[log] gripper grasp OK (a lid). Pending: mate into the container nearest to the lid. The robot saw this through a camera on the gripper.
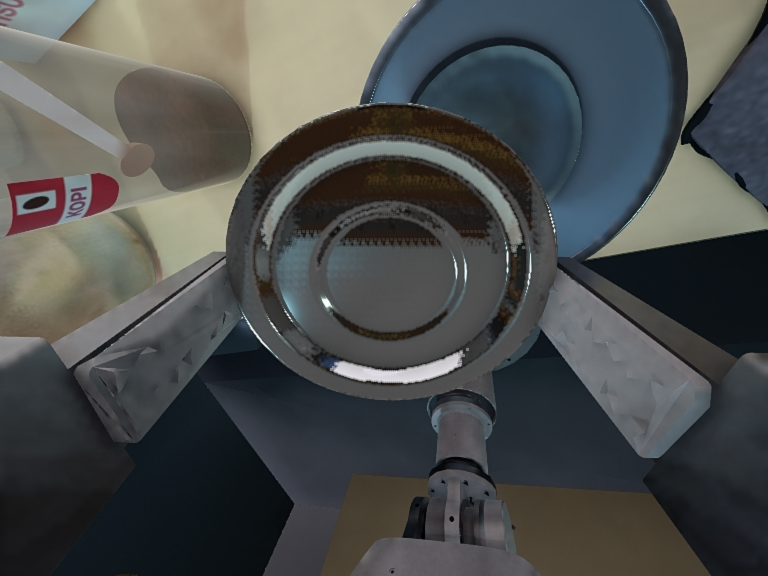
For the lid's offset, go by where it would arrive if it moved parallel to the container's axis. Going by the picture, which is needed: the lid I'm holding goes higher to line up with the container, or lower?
higher

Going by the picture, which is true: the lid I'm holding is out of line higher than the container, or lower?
lower

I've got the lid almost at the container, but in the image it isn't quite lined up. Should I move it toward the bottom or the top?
top

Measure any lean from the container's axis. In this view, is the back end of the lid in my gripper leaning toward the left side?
No

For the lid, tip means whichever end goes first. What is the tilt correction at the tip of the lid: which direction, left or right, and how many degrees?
Right, 12°

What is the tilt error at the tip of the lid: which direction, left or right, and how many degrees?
Left, 12°

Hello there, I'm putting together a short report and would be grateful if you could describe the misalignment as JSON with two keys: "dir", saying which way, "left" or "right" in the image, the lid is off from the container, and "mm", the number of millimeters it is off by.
{"dir": "left", "mm": 22}

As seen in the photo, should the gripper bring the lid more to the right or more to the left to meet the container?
It should bring it more to the right.
